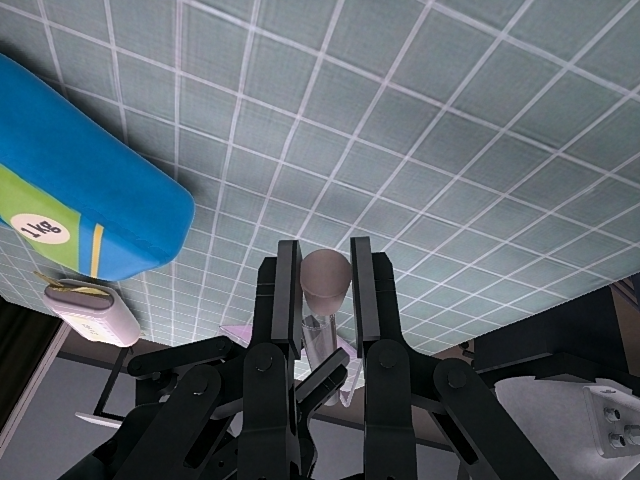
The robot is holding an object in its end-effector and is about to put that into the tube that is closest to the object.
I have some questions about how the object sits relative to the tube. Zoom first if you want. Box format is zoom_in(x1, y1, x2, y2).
zoom_in(280, 210, 430, 360)
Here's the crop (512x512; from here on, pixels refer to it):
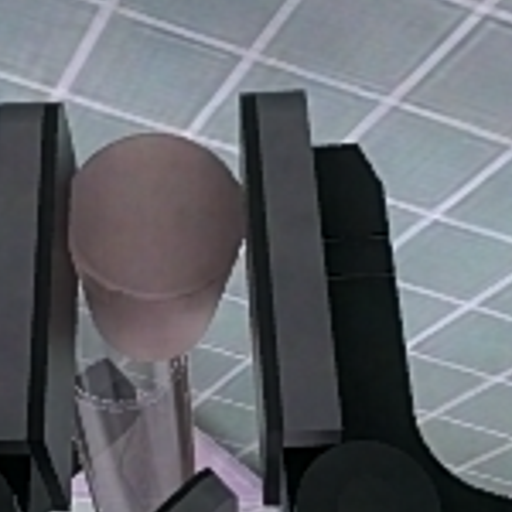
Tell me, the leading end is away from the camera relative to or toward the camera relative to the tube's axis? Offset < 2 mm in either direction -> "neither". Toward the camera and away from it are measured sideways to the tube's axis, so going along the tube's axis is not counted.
Toward
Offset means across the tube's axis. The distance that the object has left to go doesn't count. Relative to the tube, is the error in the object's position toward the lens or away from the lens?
Toward the lens
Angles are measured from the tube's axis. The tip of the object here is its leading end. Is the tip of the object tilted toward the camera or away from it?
away
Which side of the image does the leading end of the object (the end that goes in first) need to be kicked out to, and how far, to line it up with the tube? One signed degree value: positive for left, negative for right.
-3°
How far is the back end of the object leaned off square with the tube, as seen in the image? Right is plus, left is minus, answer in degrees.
3°
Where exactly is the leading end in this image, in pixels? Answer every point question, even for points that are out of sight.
(152, 302)
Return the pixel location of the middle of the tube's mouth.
(118, 341)
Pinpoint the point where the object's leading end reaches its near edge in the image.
(161, 363)
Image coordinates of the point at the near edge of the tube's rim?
(126, 399)
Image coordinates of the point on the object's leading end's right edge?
(214, 294)
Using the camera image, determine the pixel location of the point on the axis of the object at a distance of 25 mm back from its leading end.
(154, 221)
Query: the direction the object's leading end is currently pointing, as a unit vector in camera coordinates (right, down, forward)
[0.00, 0.48, 0.88]
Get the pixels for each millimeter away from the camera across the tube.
6.8
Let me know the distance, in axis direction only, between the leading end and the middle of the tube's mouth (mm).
20 mm
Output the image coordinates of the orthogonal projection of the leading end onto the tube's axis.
(107, 278)
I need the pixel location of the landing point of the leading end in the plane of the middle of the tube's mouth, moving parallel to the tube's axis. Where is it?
(158, 363)
